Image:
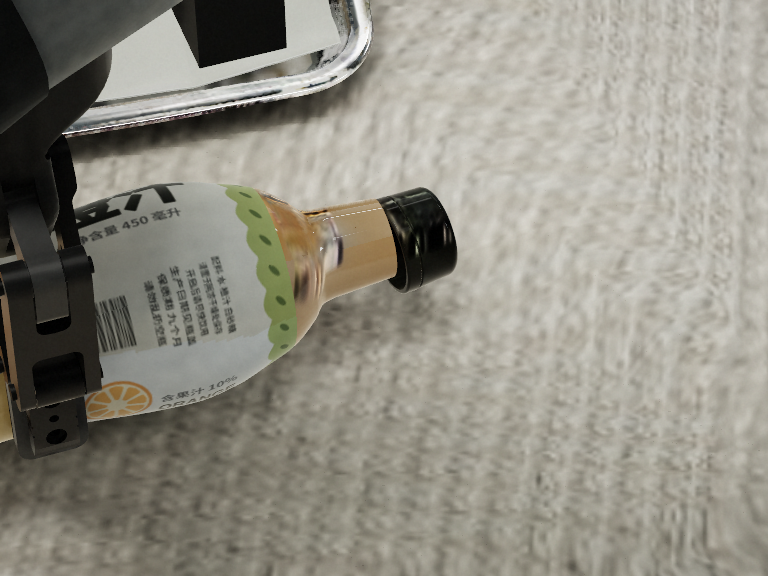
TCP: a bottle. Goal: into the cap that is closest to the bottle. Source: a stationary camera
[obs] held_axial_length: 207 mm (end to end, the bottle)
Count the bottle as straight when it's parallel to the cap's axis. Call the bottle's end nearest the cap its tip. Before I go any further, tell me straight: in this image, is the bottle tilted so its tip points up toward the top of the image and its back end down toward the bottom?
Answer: No
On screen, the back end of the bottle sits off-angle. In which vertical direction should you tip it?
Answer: Down
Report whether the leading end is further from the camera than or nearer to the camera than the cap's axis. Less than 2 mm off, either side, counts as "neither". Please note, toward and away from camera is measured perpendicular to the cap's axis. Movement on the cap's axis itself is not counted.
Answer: nearer
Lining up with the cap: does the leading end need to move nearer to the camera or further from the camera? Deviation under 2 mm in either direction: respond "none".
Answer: further
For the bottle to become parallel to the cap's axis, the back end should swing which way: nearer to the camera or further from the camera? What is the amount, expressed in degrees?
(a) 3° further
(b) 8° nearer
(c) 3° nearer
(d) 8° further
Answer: c
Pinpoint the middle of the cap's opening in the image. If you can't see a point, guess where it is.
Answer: (387, 247)
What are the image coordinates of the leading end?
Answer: (383, 237)
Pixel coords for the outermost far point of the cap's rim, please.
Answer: (374, 252)
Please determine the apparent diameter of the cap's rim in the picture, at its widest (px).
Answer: 88
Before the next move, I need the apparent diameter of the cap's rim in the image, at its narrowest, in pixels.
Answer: 26
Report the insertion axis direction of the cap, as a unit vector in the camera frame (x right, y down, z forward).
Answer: [0.90, -0.33, 0.29]
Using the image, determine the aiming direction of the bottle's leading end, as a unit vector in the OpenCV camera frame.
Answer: [0.94, -0.26, 0.24]
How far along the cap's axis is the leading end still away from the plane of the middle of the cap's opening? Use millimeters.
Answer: 2.0 mm
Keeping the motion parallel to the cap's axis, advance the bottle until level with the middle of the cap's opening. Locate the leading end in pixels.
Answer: (388, 235)
